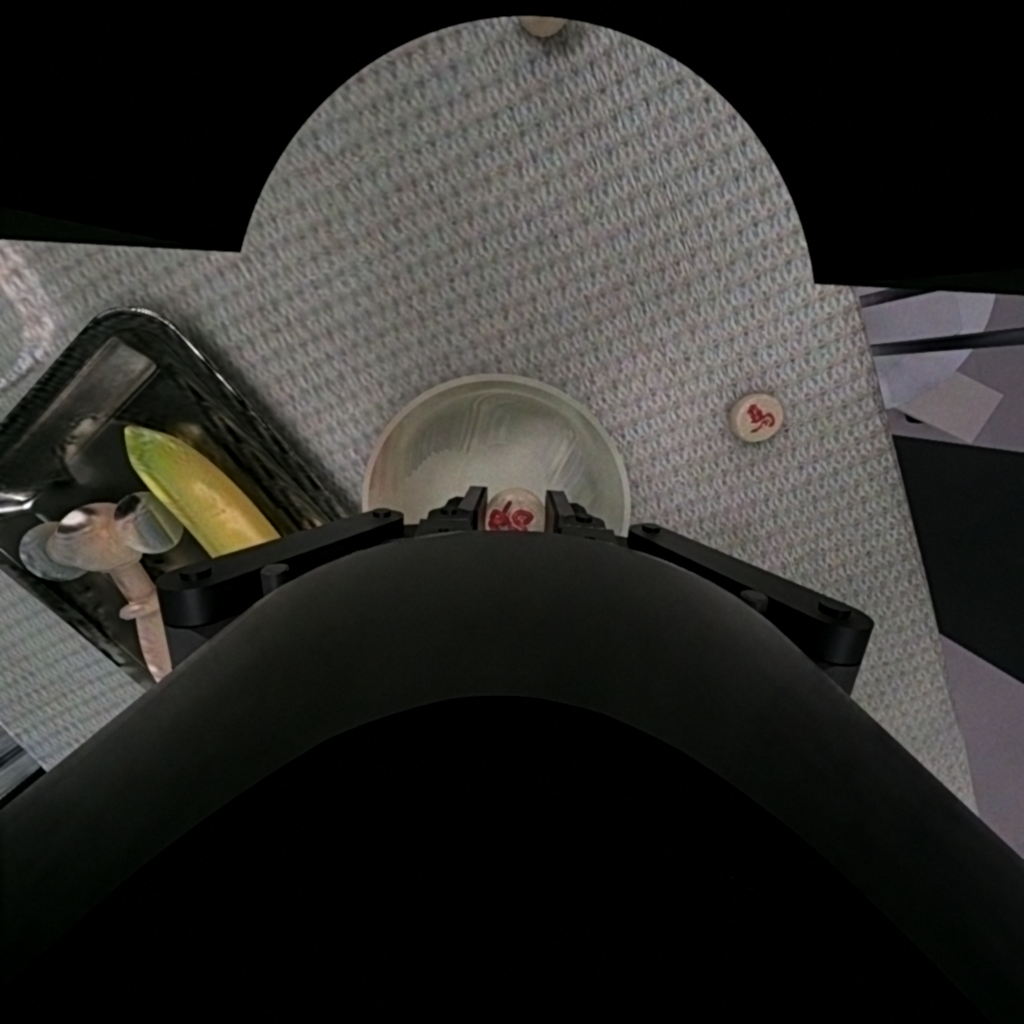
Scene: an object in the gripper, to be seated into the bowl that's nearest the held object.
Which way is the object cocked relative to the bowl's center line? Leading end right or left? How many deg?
1° left
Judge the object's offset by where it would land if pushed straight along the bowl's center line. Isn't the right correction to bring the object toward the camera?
No
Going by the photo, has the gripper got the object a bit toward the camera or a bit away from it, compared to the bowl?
A bit toward the camera, 6 mm.
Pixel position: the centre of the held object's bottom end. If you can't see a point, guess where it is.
[515, 514]
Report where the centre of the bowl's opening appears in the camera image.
[495, 514]
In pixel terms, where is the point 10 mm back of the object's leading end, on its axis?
[515, 523]
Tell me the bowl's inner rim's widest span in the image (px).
255
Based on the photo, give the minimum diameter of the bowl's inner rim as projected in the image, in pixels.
243
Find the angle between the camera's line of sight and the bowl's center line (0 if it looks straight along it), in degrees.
17
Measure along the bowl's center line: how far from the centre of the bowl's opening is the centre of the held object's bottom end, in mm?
16 mm
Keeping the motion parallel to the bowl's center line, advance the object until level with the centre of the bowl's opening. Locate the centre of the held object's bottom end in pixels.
[516, 503]
